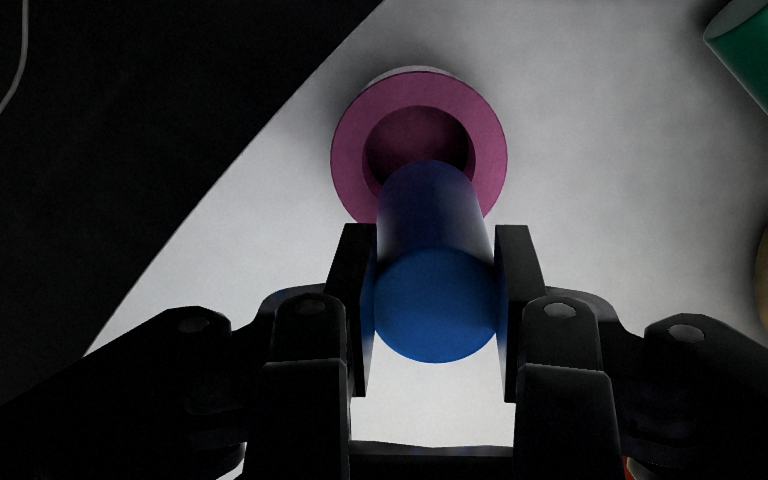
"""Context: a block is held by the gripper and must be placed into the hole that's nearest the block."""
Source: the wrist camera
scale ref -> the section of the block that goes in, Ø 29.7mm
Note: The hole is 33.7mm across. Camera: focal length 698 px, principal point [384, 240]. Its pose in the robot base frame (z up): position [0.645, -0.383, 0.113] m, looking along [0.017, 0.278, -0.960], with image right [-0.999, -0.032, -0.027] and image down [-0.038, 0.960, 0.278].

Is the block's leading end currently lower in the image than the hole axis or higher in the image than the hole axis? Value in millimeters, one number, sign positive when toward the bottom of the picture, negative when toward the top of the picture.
12

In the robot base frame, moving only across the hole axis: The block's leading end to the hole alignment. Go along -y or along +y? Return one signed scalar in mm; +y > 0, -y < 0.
-12

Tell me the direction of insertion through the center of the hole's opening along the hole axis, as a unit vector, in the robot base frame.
[0.00, 0.00, -1.00]

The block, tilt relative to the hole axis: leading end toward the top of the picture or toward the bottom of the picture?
up

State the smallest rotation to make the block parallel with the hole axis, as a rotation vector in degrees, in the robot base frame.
[8, 0, 0]

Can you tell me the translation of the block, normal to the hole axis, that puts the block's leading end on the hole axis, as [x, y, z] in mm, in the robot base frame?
[3.1, -12.3, 0.0]

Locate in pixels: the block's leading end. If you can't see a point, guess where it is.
[427, 205]

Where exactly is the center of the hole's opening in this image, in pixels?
[418, 162]

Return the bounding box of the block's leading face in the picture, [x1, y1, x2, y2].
[377, 158, 477, 250]

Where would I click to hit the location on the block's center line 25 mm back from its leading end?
[429, 240]

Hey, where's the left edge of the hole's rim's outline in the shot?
[361, 162]

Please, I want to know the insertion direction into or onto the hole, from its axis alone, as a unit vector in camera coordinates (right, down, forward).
[0.03, -0.28, 0.96]

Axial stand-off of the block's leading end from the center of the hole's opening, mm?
Unclear when looking along the axis: roughly 0 to 20 mm. A look from the side would help.

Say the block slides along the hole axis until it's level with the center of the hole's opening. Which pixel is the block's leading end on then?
[427, 203]
